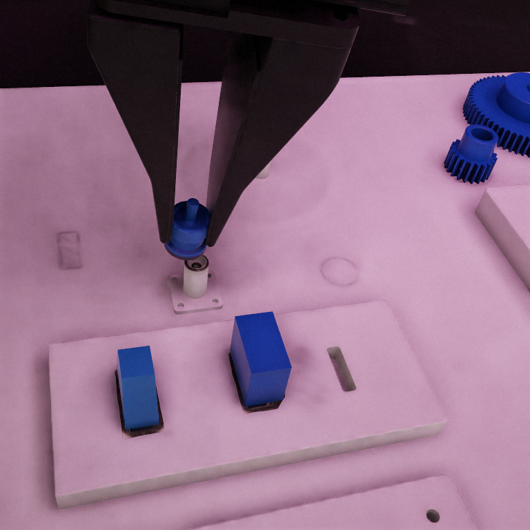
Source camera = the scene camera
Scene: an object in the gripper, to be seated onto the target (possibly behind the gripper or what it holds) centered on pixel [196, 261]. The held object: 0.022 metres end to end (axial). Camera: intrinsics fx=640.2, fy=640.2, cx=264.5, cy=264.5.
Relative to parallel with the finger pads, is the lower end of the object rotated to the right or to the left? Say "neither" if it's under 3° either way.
neither
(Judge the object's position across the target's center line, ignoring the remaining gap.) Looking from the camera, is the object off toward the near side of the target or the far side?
Far side
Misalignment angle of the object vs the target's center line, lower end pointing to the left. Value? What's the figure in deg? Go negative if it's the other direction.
5
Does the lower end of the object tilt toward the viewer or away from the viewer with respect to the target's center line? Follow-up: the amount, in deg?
away, 9°
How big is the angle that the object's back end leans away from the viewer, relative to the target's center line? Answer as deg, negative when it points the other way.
-9
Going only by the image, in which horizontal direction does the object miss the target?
Leftward
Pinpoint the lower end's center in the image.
(185, 243)
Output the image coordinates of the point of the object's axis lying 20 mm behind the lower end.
(192, 206)
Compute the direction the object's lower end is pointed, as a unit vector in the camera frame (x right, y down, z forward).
[-0.21, 0.56, 0.80]
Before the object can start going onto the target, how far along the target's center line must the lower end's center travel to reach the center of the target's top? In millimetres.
7 mm
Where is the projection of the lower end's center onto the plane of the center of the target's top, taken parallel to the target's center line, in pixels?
(184, 257)
